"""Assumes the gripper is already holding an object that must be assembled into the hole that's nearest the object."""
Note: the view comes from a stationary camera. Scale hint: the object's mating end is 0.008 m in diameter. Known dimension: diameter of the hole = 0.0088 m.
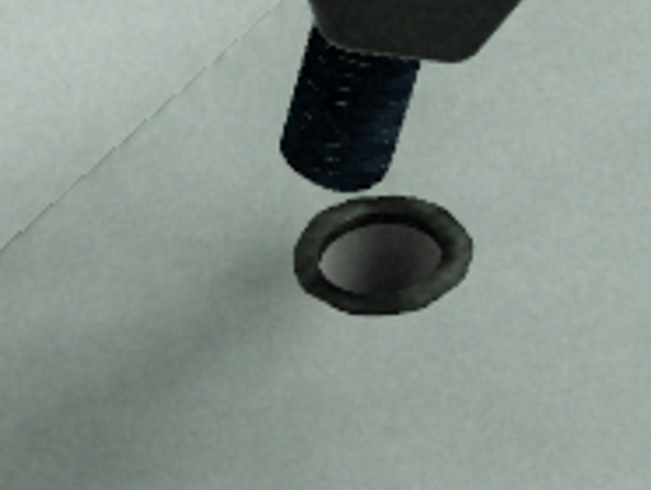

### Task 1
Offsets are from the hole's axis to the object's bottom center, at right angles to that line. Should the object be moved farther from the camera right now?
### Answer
No
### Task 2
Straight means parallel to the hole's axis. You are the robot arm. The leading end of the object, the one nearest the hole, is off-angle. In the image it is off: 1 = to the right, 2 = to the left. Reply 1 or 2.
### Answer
2
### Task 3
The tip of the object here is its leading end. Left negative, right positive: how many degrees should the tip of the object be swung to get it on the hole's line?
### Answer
17°
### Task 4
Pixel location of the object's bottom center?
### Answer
(334, 157)
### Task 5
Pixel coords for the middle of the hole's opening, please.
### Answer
(379, 253)
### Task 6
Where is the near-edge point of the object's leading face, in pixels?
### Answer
(337, 196)
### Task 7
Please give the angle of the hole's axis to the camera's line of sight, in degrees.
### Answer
49°
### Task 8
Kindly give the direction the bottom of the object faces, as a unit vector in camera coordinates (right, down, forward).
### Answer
[-0.19, 0.74, 0.65]
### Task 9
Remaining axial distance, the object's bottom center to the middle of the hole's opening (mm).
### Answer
7.6 mm
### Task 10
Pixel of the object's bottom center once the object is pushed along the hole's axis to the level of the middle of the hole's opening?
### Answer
(343, 237)
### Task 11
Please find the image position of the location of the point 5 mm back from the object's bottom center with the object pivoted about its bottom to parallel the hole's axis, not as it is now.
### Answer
(327, 103)
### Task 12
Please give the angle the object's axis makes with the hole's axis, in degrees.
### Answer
17°
